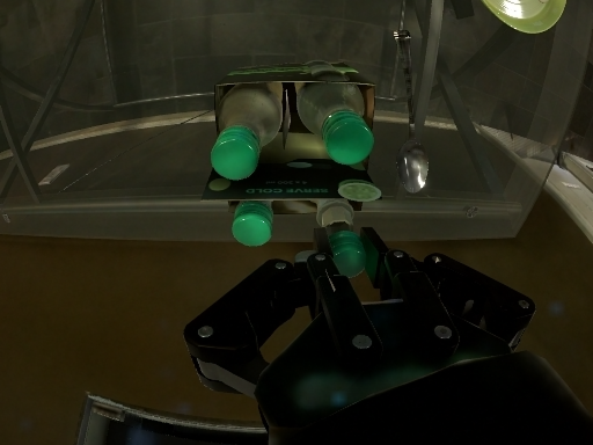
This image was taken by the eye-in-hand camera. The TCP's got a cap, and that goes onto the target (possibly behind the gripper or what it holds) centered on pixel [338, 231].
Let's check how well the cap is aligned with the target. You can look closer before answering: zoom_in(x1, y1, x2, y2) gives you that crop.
zoom_in(280, 180, 400, 300)
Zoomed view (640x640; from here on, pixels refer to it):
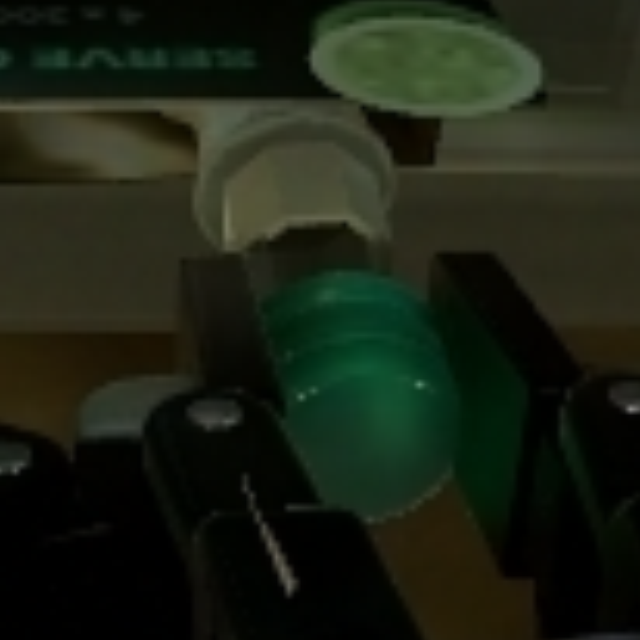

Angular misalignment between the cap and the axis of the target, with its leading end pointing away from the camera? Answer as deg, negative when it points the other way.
3

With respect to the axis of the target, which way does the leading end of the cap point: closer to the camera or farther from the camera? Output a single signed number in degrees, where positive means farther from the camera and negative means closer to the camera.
3

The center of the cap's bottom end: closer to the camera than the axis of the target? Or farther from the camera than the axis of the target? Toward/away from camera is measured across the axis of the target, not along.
Farther

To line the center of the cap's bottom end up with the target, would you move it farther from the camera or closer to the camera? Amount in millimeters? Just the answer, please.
4.4 mm closer

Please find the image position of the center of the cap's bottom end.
[332, 352]

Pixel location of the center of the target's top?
[313, 275]

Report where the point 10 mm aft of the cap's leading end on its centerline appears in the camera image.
[345, 412]

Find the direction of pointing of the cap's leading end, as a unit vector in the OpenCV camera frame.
[-0.03, -0.60, 0.80]

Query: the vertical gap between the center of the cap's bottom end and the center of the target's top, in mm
9.0

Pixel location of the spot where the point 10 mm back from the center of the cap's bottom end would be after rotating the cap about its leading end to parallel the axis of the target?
[345, 415]

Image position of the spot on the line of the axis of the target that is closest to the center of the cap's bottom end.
[324, 328]

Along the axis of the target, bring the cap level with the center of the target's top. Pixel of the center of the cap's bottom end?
[320, 300]
